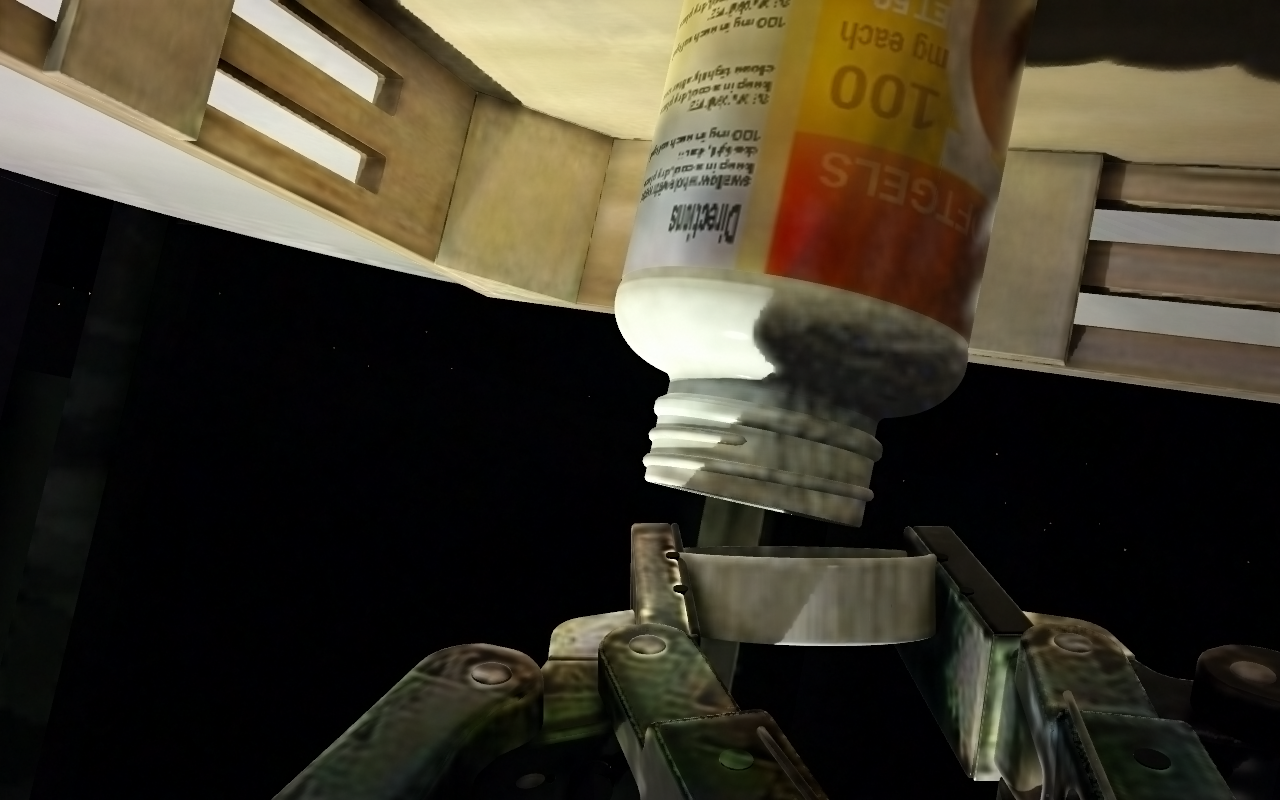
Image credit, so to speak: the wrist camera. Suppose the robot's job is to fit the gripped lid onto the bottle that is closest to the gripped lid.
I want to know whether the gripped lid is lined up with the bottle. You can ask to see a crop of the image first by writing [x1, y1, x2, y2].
[490, 120, 1170, 800]
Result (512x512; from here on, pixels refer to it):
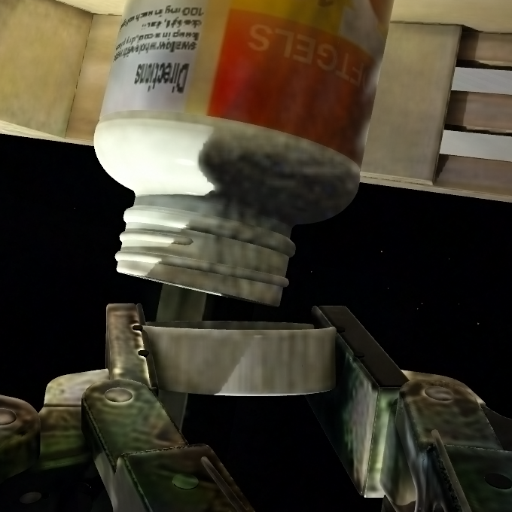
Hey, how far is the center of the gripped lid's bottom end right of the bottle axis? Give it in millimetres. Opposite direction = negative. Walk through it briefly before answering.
Leading end at (233, 325), bottle at (196, 289)
Gap along the axis ≈ 5.6 mm
Pushed straight on, it lands at (238, 297)
Its miss has a component of 43.0 px right
Scale that way ≈ 4.91 px/mm
Offset = 43.0 / 4.91 = 8.8 mm
Final answer: 8.8
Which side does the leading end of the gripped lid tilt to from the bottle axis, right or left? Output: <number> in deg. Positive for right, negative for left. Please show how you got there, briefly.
Leading end at (233, 325)
10 mm back along its center line: (233, 375)
If it were straight, that would be at (223, 374)
The difference has a component of 10.5 px right
At about 5.09 px/mm, that's 10.5 / 5.09 = 2.1 mm
Its tail end leans asin(2.1 / 10) = 12° that way, so its leading end points left
Final answer: -12
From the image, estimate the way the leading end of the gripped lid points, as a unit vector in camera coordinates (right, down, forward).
[0.01, -1.00, 0.10]
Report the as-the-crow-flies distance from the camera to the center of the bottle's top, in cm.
16.9 cm
